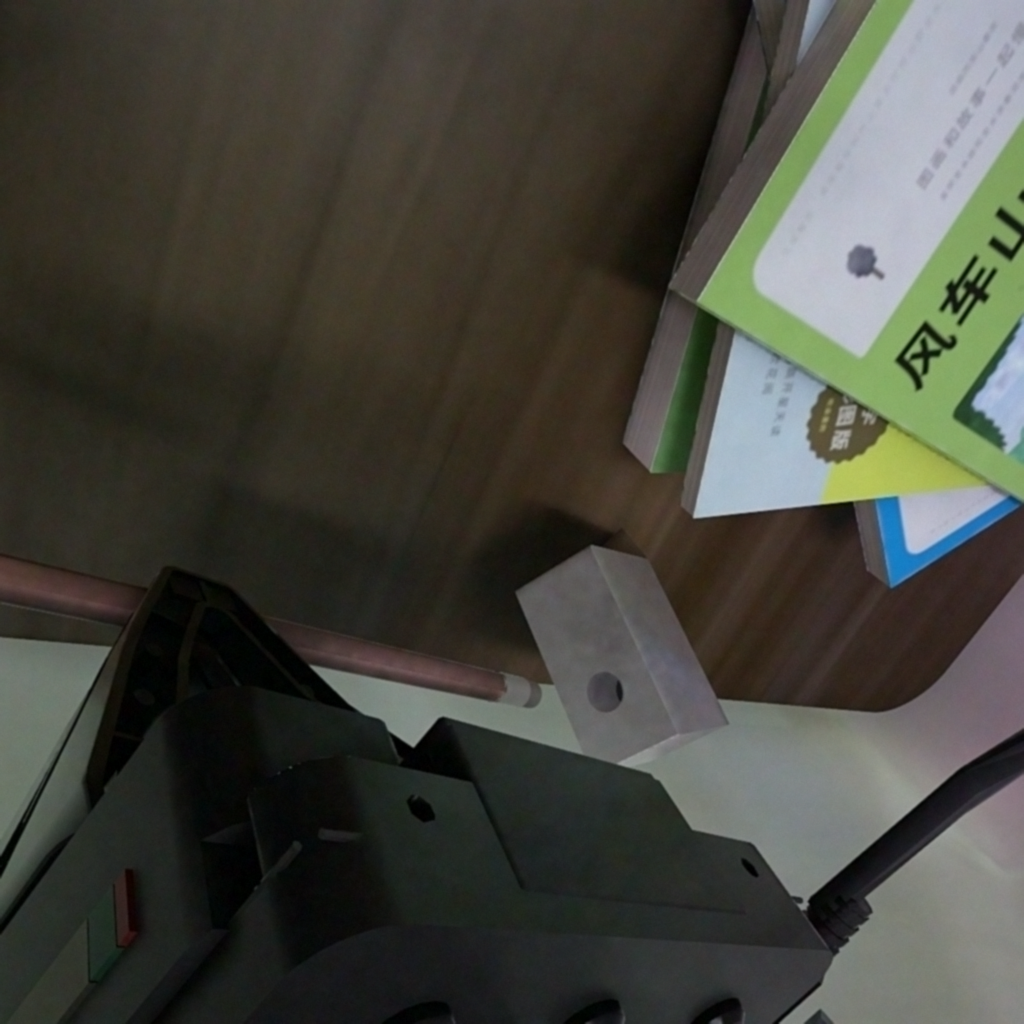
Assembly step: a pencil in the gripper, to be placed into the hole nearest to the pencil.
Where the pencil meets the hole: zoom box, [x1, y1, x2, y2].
[450, 550, 690, 790]
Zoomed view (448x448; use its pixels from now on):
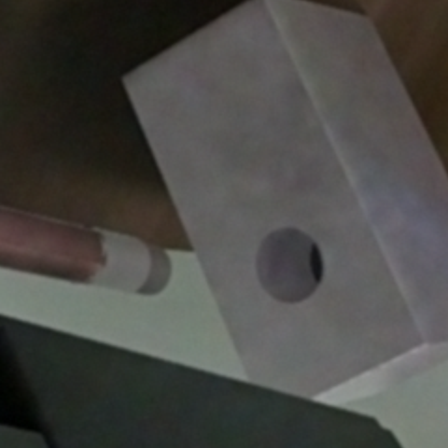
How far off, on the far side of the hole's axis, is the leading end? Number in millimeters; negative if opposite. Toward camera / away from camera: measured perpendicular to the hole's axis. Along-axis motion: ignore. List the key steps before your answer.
Leading end at (155, 271), hole at (288, 265)
Gap along the axis ≈ 31.6 mm
Pushed straight in, it lands at (258, 263)
Its miss has a component of 30.2 px further from the camera
Scale that way ≈ 5.83 px/mm
Offset = 30.2 / 5.83 = 5.2 mm
Final answer: 5.2
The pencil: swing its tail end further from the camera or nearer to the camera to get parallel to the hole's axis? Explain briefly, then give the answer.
Leading end at (155, 271)
30 mm back along its center line: (6, 238)
If it were straight, that would be at (32, 280)
The difference has a component of 26.8 px further from the camera
At about 6.62 px/mm, that's 26.8 / 6.62 = 4.0 mm
Its tail end leans asin(4.0 / 30) = 8° that way, so its leading end points nearer to the camera
Final answer: Nearer
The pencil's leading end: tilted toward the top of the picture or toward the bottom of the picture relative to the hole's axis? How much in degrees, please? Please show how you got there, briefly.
Leading end at (155, 271)
30 mm back along its center line: (6, 238)
If it were straight, that would be at (32, 280)
The difference has a component of 44.5 px toward the top of the picture
At about 8.24 px/mm, that's 44.5 / 8.24 = 5.4 mm
Its tail end leans asin(5.4 / 30) = 10° that way, so its leading end points toward the bottom of the picture
Final answer: Down, 10°
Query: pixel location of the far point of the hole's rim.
(255, 267)
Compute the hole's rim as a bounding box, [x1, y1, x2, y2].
[255, 227, 322, 303]
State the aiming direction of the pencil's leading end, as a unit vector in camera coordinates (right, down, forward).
[0.64, 0.29, 0.71]
